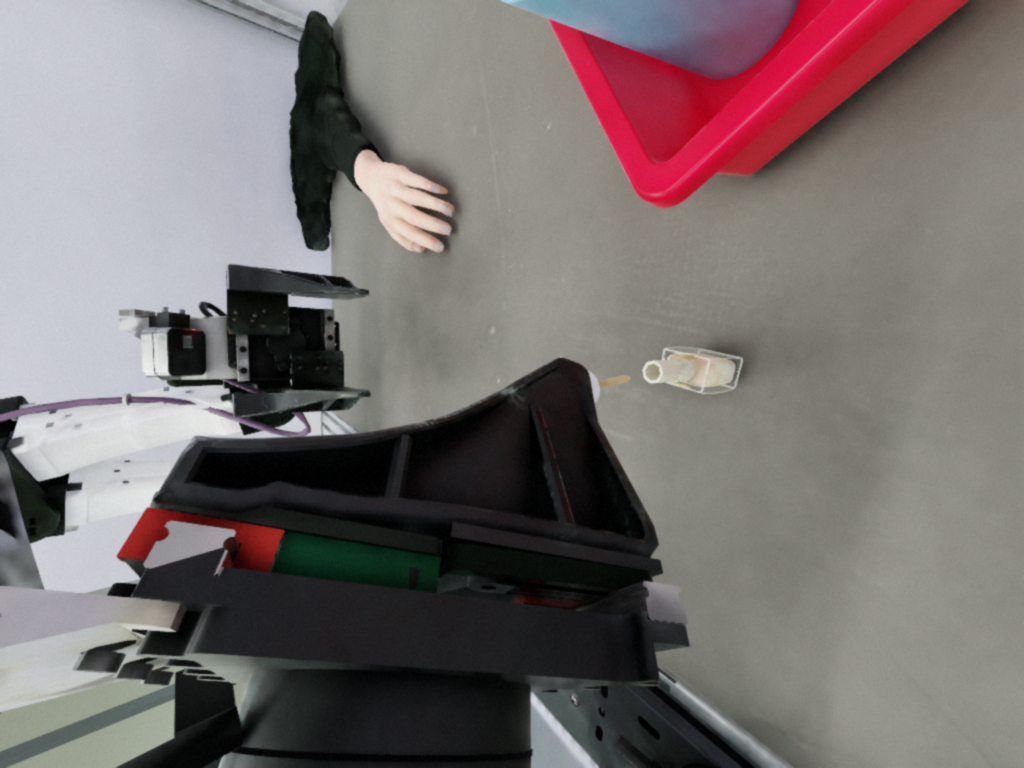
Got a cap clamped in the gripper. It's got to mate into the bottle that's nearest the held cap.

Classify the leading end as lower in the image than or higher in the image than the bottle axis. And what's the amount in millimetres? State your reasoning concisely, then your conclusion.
Leading end at x=628, y=377, bottle at x=652, y=372
Gap along the axis ≈ 18.4 mm
Pushed straight in, it lands at x=651, y=376
Its miss has a component of 4.0 px down in the image
Scale that way ≈ 2.09 px/mm
Offset = 4.0 / 2.09 = 1.9 mm
=> lower, 1.9 mm
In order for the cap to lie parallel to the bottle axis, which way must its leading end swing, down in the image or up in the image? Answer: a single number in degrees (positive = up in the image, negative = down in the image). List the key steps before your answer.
Leading end at x=628, y=377
20 mm back along its center line: x=597, y=385
If it were straight, that would be at x=598, y=380
The difference has a component of 4.8 px down in the image
At about 2.37 px/mm, that's 4.8 / 2.37 = 2.0 mm
Its rear end leans asin(2.0 / 20) = 6° that way, so its leading end points up in the image
=> -6
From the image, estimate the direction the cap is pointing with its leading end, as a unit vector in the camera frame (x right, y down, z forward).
[0.80, -0.16, 0.58]
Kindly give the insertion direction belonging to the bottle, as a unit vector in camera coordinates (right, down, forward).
[0.79, -0.06, 0.61]
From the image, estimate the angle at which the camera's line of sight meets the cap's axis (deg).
39°
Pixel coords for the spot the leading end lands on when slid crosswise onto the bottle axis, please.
x=629, y=373
